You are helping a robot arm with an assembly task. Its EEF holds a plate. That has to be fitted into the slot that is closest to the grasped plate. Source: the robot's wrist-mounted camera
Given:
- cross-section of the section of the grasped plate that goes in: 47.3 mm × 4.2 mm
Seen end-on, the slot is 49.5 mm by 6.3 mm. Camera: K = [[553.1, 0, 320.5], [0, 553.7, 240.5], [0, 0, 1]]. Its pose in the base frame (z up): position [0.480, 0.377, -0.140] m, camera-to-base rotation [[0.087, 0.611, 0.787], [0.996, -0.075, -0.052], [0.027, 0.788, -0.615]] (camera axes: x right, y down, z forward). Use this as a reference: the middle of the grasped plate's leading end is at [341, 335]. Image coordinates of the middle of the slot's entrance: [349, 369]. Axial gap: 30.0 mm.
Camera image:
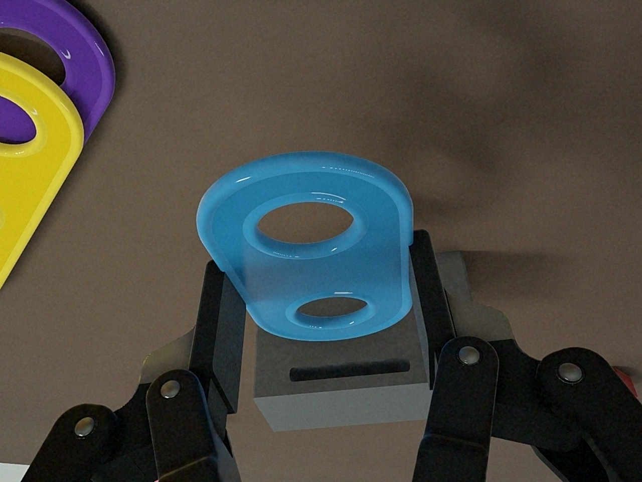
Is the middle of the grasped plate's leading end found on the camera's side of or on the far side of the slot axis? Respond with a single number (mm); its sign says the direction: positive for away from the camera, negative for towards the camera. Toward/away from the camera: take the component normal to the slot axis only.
-0.3

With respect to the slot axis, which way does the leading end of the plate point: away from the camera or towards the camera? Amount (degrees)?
Away, 8 degrees

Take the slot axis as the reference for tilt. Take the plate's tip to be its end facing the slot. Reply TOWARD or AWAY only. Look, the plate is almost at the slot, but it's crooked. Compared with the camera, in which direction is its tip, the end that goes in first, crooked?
AWAY

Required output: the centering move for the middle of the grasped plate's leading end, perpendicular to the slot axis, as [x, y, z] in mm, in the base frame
[0.0, -0.4, -0.3]

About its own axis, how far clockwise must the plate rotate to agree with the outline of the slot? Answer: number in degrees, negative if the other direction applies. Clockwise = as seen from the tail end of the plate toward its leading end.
1

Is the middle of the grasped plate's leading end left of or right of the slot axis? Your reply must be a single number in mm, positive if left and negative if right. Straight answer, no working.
-0.4

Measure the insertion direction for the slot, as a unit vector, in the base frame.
[1.00, 0.06, 0.00]

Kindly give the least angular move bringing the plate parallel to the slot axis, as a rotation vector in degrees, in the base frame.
[0, -8, 0]
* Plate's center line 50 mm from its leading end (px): [321, 275]
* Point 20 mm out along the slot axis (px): [343, 347]
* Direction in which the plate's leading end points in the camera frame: [0.15, 0.49, 0.86]
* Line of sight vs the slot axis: 25 degrees
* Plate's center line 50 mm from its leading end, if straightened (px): [321, 254]
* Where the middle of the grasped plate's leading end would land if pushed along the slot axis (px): [350, 370]
